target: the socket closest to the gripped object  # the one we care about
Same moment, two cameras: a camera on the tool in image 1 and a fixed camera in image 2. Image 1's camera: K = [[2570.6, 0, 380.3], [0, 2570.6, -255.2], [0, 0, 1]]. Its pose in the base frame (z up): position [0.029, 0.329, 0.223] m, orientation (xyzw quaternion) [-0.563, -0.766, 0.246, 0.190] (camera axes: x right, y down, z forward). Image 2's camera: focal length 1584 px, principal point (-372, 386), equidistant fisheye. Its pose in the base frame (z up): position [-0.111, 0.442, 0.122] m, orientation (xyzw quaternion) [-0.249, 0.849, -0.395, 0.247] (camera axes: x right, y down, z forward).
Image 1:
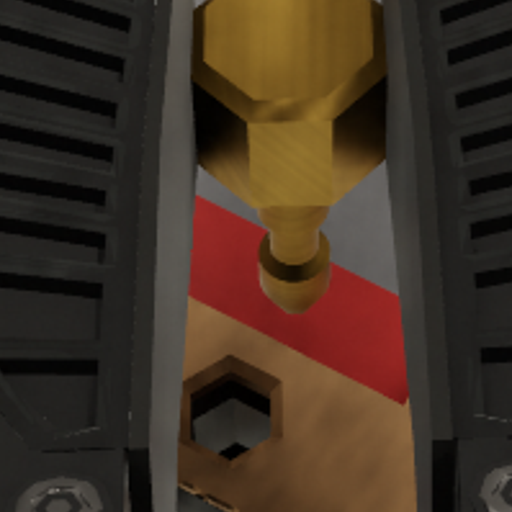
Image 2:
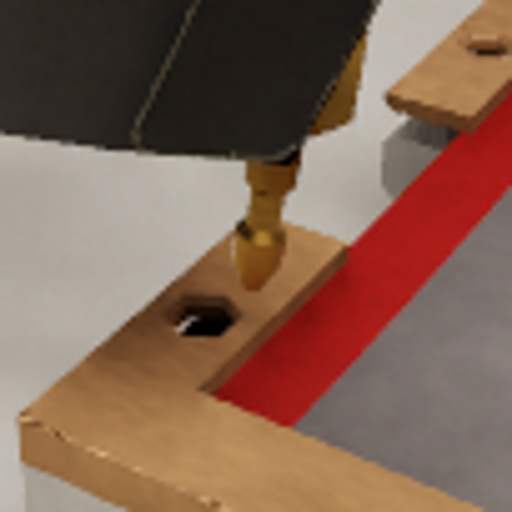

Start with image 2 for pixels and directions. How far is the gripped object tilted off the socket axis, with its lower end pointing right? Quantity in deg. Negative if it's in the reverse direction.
-9
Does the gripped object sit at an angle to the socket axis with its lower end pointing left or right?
left
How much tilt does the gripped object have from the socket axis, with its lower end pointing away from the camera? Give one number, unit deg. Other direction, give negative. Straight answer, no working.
0
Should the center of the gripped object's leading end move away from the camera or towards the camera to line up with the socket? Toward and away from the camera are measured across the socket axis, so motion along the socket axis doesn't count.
away
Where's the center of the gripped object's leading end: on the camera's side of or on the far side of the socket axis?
camera's side
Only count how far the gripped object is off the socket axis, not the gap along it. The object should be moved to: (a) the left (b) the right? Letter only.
a
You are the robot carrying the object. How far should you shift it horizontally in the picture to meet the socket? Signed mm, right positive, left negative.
-5.8 mm
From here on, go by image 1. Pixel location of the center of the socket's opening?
(230, 410)
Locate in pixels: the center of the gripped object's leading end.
(295, 303)
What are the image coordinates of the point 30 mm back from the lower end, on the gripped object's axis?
(289, 85)
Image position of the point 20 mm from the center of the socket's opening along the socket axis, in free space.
(221, 315)
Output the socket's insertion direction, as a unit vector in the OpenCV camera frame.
[-0.01, 0.59, 0.81]
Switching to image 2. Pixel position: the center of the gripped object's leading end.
(251, 287)
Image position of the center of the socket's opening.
(203, 315)
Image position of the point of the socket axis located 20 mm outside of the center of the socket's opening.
(198, 171)
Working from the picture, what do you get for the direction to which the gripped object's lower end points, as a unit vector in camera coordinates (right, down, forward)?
[0.07, 0.78, 0.62]
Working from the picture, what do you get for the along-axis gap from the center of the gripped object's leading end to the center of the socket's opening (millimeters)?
8.2 mm
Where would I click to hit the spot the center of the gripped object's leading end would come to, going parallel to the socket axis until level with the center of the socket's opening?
(251, 344)
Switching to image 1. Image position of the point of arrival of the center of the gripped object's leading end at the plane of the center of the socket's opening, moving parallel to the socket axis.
(297, 342)
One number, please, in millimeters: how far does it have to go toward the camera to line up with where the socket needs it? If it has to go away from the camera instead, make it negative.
+5.8 mm
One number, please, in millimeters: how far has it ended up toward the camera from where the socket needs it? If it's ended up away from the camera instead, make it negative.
-5.8 mm
